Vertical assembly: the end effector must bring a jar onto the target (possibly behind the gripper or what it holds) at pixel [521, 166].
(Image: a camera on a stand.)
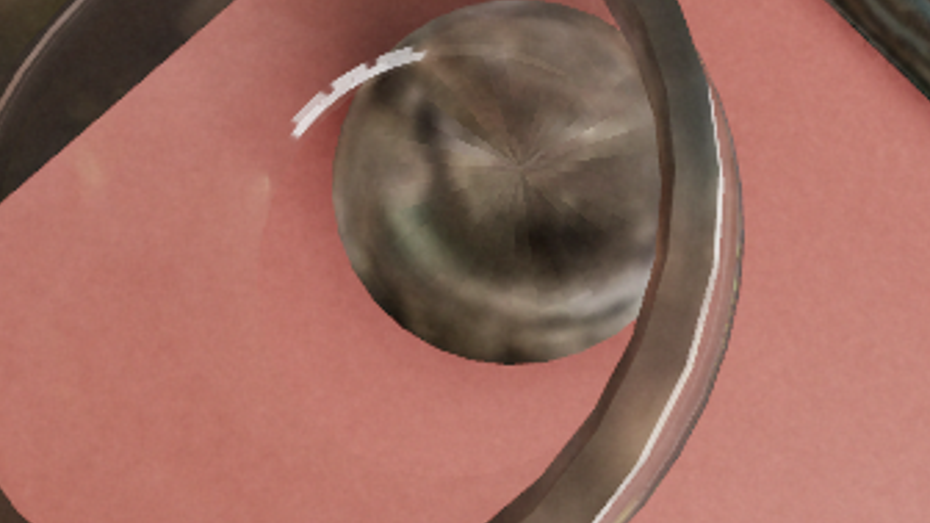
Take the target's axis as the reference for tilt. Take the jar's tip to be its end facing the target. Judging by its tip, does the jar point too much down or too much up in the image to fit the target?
down
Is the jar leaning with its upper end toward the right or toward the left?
Its upper end is leaning toward the left.
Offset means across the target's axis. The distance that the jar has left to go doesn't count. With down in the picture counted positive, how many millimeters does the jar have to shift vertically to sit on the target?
-14 mm
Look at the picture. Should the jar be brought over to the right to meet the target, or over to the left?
right
